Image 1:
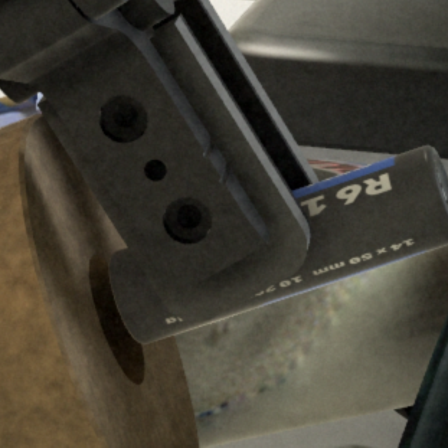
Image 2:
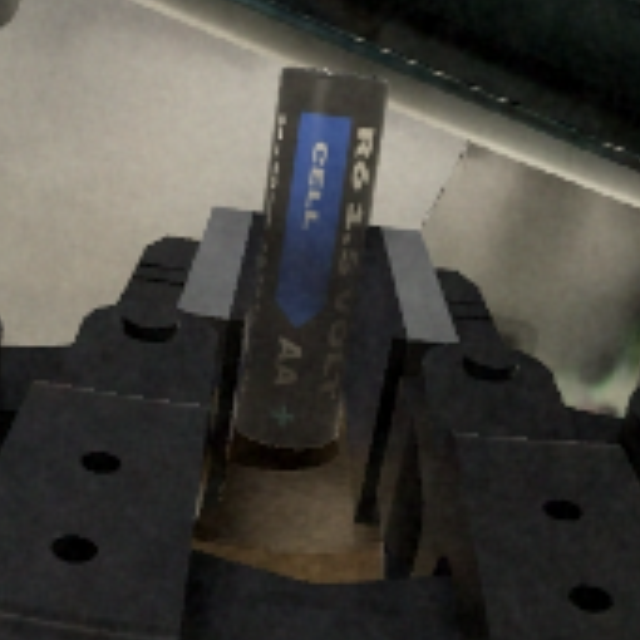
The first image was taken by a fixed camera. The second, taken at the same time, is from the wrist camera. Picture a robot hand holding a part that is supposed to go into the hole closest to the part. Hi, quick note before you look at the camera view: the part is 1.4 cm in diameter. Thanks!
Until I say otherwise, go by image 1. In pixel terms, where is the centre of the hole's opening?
(117, 319)
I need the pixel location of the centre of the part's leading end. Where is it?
(120, 301)
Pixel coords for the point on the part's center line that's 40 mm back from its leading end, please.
(384, 212)
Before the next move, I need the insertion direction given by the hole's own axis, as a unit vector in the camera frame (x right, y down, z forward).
[-0.92, 0.34, 0.21]
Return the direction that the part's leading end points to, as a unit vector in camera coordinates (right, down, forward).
[-0.92, 0.32, 0.23]
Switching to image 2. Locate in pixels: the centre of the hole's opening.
(266, 441)
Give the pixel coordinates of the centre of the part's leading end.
(283, 437)
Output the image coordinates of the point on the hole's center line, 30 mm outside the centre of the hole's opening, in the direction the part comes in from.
(292, 230)
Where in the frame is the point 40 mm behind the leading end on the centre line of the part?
(326, 144)
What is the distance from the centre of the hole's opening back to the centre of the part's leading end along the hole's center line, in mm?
2 mm
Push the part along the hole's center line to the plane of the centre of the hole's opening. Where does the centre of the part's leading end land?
(281, 451)
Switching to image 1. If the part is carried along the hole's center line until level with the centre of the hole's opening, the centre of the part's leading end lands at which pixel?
(107, 305)
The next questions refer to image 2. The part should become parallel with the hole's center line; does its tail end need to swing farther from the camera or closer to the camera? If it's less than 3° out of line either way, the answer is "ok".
ok
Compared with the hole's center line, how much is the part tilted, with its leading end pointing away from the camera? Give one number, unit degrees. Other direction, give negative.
-0.9
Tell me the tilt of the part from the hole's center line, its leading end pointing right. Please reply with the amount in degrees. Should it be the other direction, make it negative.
-1.2
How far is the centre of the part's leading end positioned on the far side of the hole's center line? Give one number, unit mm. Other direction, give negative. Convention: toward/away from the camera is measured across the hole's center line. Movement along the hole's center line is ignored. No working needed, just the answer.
-3
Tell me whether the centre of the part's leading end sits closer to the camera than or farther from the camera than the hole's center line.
closer
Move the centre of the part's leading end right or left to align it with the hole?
left
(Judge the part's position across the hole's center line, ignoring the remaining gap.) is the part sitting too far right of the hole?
yes
